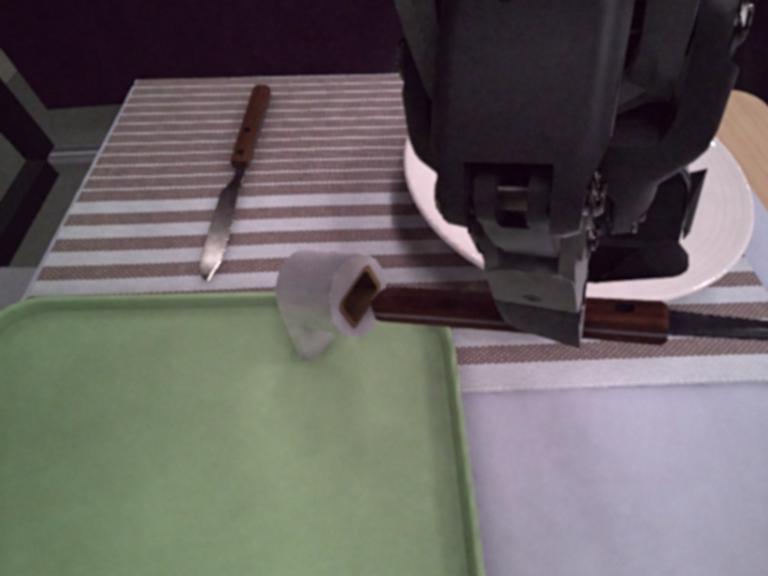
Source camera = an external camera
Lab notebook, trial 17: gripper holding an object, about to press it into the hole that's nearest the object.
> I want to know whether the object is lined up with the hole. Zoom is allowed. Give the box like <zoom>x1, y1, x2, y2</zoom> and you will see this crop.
<zoom>320, 160, 520, 360</zoom>
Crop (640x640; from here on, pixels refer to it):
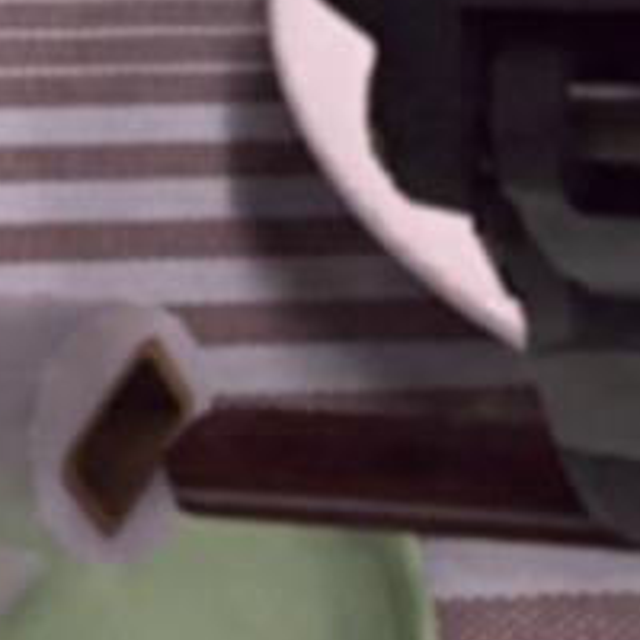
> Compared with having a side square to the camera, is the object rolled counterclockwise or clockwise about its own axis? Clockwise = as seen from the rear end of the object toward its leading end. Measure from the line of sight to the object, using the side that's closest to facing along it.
Counterclockwise
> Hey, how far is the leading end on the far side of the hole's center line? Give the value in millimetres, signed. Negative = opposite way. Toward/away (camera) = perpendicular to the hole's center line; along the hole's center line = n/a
2
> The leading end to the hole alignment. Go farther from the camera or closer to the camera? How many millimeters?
2 mm closer
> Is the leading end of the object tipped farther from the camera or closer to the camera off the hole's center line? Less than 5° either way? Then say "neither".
neither
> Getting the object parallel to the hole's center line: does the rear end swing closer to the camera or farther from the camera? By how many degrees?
3.8° closer
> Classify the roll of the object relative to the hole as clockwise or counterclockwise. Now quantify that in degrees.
18.6° clockwise
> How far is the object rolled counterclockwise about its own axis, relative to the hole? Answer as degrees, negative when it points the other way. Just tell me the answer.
-18.6
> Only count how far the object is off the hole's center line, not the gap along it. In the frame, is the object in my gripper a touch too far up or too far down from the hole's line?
down
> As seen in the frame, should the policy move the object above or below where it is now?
Above
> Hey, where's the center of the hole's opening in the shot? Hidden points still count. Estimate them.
(130, 436)
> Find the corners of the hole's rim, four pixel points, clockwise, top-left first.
(147, 346), (186, 410), (113, 526), (68, 464)
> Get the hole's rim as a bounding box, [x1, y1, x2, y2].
[68, 346, 186, 526]
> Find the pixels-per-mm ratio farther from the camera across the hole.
4.8
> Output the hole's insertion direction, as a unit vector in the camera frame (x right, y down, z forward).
[-0.79, -0.12, 0.60]
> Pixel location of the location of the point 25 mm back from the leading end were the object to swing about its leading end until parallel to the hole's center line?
(350, 488)
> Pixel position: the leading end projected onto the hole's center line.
(175, 444)
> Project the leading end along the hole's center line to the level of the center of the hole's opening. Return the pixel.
(139, 449)
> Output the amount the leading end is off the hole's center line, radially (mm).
3
